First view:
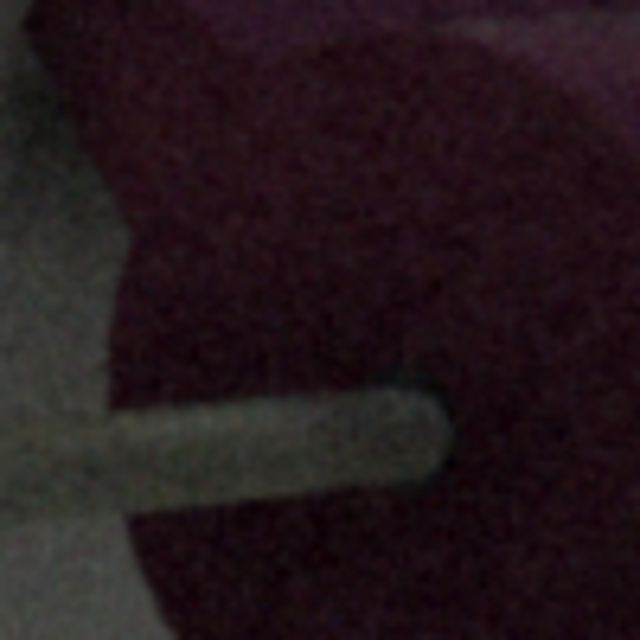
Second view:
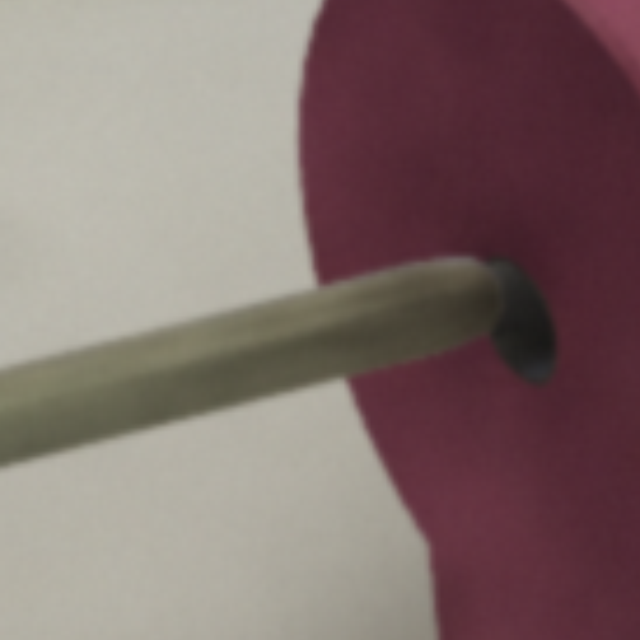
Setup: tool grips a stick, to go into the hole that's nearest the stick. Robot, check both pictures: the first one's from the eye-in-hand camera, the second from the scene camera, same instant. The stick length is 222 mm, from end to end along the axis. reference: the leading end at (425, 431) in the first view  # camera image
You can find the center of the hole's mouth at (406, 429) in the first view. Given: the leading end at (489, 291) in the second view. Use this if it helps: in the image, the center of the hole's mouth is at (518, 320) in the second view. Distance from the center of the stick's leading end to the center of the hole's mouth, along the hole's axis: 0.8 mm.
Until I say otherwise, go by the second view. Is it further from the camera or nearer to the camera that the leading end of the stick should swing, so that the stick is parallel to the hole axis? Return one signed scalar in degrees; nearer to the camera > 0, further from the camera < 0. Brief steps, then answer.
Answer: Leading end at (489, 291)
10 mm back along its center line: (304, 339)
If it were straight, that would be at (313, 352)
The difference has a component of 5.1 px further from the camera
At about 9.06 px/mm, that's 5.1 / 9.06 = 0.6 mm
Its back end leans asin(0.6 / 10) = 3° that way, so its leading end points nearer to the camera
Final answer: -3
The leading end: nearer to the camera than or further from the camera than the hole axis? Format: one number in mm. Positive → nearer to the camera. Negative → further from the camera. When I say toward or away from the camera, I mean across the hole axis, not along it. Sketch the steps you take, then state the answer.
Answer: The second view: leading end at (489, 291), hole at (518, 320)
The first view: leading end at (425, 431), hole at (406, 429)
Let g be the gap along the axis, d the offset away from the second view's camera, and s the offset downward in the second view
s ≈ -1.8 mm
In the second view it looks 0.8 mm out along the axis: 0.88 g + 0.47 d = 0.8
In the first view it looks 0.3 mm across the axis (down is positive): -0.97 d - 0.24 s = 0.3
Solving: g = 0.8 mm, d = 0.1 mm
Final answer: -0.1
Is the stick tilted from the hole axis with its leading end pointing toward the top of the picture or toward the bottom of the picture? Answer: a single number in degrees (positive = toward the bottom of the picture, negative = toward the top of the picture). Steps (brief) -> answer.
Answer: Leading end at (489, 291)
10 mm back along its center line: (304, 339)
If it were straight, that would be at (313, 352)
The difference has a component of 15.1 px toward the top of the picture
At about 20.62 px/mm, that's 15.1 / 20.62 = 0.7 mm
Its back end leans asin(0.7 / 10) = 4° that way, so its leading end points toward the bottom of the picture
Final answer: 4
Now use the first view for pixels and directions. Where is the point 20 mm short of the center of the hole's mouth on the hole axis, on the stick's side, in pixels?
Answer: (153, 472)
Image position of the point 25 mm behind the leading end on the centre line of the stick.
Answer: (134, 460)
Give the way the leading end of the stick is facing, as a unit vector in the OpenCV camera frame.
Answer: [0.67, 0.09, 0.74]
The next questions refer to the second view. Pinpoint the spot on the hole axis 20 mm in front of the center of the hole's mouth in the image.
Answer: (162, 444)
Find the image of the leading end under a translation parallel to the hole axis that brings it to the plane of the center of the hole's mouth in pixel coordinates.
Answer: (503, 286)
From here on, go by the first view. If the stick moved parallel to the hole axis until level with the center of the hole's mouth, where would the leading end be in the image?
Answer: (434, 429)
